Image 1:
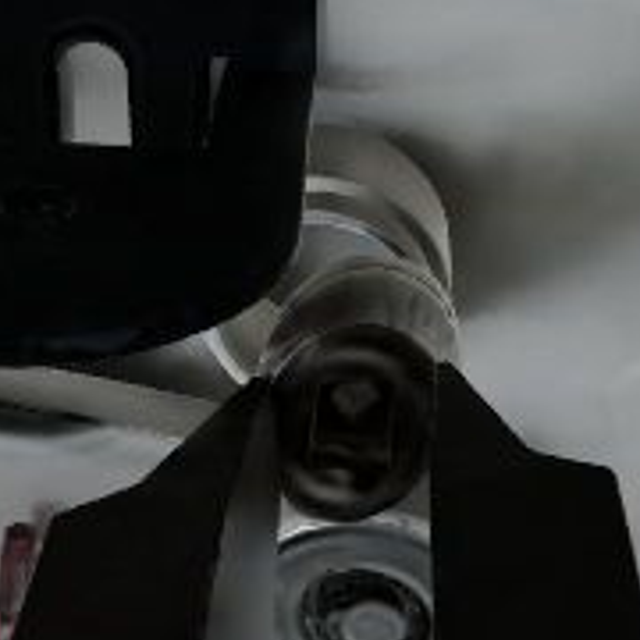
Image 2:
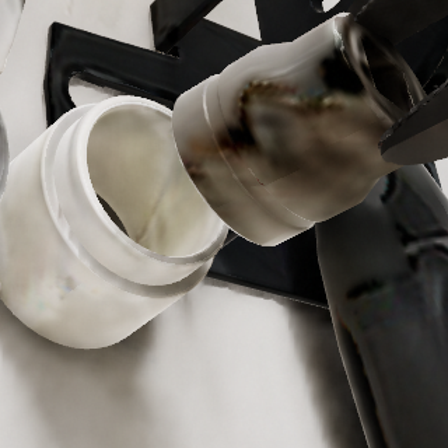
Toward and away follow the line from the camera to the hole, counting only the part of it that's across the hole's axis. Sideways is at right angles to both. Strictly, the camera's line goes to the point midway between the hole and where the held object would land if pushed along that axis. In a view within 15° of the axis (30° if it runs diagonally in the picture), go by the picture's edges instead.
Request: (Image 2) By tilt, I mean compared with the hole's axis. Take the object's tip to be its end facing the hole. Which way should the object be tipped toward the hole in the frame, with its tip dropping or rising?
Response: dropping

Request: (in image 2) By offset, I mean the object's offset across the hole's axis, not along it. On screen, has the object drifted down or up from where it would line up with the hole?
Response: Down

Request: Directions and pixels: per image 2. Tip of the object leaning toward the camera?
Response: Yes

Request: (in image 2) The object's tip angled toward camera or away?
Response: toward

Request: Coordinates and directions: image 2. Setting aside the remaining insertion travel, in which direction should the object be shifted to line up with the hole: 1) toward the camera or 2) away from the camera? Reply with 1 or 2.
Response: 2
